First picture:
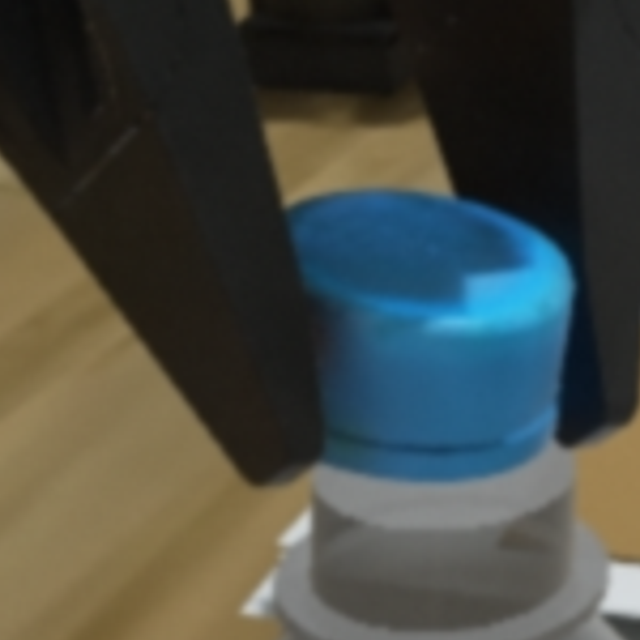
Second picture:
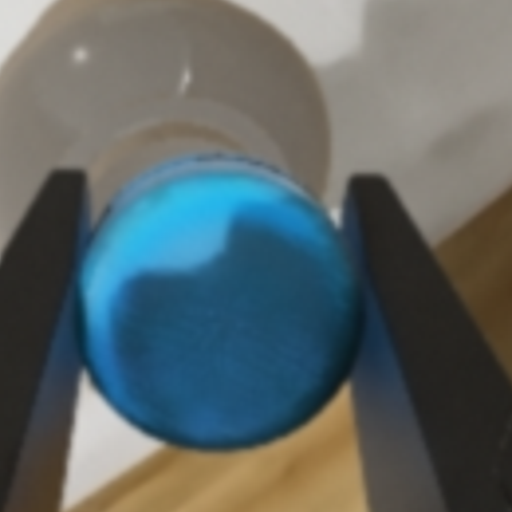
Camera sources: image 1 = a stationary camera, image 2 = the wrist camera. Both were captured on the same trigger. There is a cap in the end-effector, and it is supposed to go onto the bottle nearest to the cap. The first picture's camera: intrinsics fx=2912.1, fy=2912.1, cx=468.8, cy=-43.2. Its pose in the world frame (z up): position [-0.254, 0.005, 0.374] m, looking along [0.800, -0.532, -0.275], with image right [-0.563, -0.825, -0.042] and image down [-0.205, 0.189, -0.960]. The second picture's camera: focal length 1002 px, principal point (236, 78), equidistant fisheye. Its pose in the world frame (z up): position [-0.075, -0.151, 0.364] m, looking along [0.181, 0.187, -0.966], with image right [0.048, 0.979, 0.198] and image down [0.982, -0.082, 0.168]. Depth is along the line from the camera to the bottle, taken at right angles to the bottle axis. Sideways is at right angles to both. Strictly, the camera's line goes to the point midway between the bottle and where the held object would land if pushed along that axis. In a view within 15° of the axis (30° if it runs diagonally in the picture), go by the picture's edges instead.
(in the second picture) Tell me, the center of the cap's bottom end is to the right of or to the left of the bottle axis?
right
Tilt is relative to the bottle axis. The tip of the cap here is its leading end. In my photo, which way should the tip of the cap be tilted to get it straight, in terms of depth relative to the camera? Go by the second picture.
Toward the camera
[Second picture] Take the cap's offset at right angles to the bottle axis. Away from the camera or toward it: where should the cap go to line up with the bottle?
Toward it
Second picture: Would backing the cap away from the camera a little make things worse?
Yes
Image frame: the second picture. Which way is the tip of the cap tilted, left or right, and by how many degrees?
Right, 3.6 degrees
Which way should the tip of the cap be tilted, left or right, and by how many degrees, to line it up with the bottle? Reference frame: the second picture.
Left, 3.6 degrees
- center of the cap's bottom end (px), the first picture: (394, 399)
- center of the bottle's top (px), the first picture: (444, 468)
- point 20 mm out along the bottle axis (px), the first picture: (435, 279)
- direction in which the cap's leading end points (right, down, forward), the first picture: [-0.14, 0.94, 0.32]
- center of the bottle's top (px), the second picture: (180, 239)
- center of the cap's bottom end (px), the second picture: (215, 285)
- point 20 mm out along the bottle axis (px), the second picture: (208, 299)
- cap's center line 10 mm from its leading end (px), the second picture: (220, 306)
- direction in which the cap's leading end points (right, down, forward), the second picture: [-0.07, -0.03, 1.00]
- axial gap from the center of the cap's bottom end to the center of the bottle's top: 7 mm
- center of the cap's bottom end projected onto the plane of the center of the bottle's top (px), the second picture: (205, 265)
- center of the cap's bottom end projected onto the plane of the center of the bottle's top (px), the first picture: (397, 462)
